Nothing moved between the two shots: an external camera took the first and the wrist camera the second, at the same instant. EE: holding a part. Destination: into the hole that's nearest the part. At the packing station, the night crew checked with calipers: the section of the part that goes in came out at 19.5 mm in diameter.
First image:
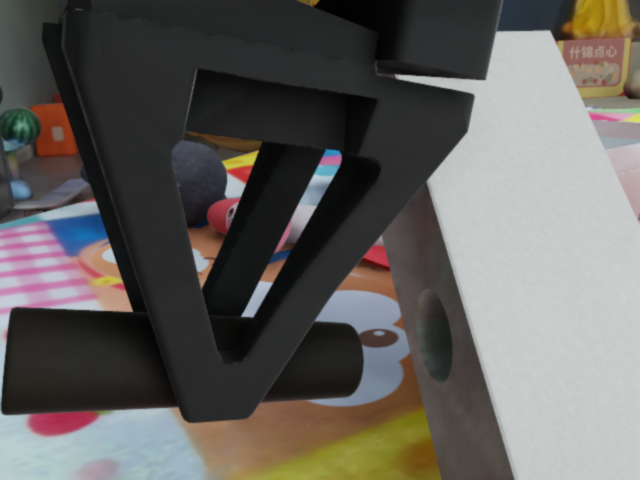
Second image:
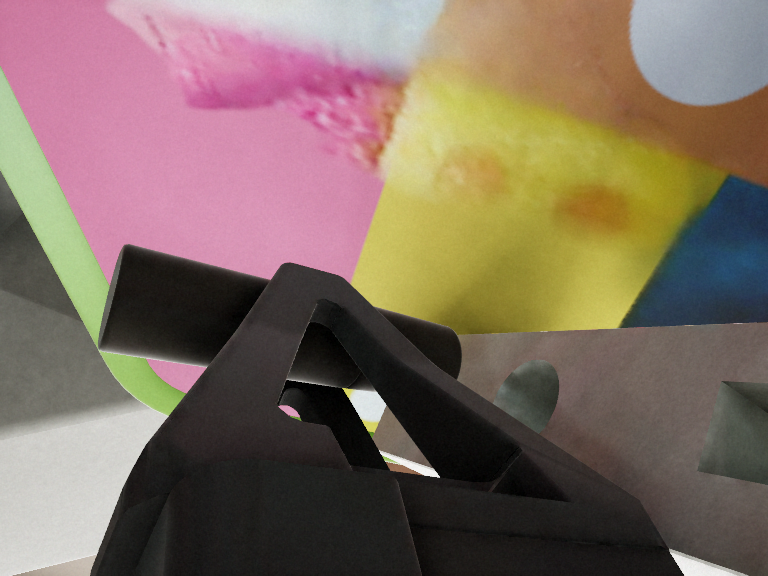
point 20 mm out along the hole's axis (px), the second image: [461, 367]
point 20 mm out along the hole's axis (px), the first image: [357, 345]
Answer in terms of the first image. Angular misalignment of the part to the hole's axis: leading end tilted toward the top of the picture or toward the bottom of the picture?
down
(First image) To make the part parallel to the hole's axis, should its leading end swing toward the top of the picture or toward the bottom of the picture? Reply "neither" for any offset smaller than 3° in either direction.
up
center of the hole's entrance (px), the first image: [432, 335]
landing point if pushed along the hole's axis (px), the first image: [437, 347]
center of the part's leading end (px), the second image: [441, 363]
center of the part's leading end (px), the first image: [346, 359]
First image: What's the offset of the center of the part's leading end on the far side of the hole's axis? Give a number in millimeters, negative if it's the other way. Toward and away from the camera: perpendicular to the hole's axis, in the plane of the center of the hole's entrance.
-1.6
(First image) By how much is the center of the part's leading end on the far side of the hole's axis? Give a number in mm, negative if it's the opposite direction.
-1.6
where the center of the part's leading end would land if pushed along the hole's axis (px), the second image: [513, 404]
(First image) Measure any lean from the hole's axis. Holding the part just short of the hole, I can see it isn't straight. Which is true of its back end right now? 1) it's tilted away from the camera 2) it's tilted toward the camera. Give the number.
2
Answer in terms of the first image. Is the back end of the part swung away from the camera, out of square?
No
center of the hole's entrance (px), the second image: [522, 402]
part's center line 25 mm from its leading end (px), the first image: [249, 360]
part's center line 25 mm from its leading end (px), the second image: [348, 344]
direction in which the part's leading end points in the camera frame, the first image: [0.90, 0.08, 0.42]
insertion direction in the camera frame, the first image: [0.98, -0.09, 0.20]
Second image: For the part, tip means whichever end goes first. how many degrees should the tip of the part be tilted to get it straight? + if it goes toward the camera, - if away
+6°
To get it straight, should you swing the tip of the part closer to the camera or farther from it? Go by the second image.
closer
